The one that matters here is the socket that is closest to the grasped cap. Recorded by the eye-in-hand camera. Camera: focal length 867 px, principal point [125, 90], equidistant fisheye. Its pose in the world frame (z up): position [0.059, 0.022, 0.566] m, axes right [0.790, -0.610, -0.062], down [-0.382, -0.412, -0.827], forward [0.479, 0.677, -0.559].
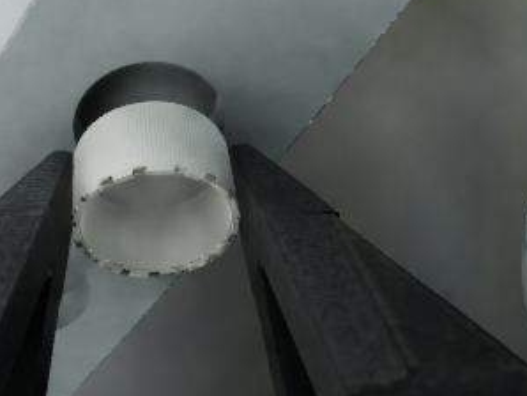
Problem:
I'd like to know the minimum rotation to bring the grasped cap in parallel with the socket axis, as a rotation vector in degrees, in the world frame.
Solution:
[-6, 4, 1]
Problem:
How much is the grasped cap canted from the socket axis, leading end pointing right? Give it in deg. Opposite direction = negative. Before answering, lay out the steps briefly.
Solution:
Leading end at [150, 155]
10 mm back along its center line: [153, 193]
If it were straight, that would be at [154, 188]
The difference has a component of 1.3 px left
At about 5.41 px/mm, that's 1.3 / 5.41 = 0.2 mm
Its back end leans asin(0.2 / 10) = 1° that way, so its leading end points right
Answer: 1
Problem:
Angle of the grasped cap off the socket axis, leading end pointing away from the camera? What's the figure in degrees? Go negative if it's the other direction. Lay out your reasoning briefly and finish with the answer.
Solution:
Leading end at [150, 155]
10 mm back along its center line: [153, 193]
If it were straight, that would be at [154, 188]
The difference has a component of 5.1 px away from the camera
At about 4.08 px/mm, that's 5.1 / 4.08 = 1.2 mm
Its back end leans asin(1.2 / 10) = 7° that way, so its leading end points toward the camera
Answer: -7
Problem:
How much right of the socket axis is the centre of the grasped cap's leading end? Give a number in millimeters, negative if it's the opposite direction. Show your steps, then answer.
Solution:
Leading end at [150, 155], socket at [149, 126]
Gap along the axis ≈ 9.3 mm
Pushed straight in, it lands at [147, 126]
Its miss has a component of 2.3 px left
Scale that way ≈ 4.95 px/mm
Offset = 2.3 / 4.95 = 0.5 mm
Answer: -0.5
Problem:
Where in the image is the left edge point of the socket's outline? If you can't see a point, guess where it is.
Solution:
[73, 135]
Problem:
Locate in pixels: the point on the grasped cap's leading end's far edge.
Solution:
[156, 204]
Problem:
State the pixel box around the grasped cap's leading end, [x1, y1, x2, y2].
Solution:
[74, 98, 226, 205]
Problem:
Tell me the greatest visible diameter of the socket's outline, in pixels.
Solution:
152 px
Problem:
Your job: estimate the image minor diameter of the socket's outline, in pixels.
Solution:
122 px
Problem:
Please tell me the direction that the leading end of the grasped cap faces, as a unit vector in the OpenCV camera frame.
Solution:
[-0.04, -0.66, 0.75]
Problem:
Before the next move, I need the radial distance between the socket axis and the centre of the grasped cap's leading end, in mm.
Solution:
0.5 mm
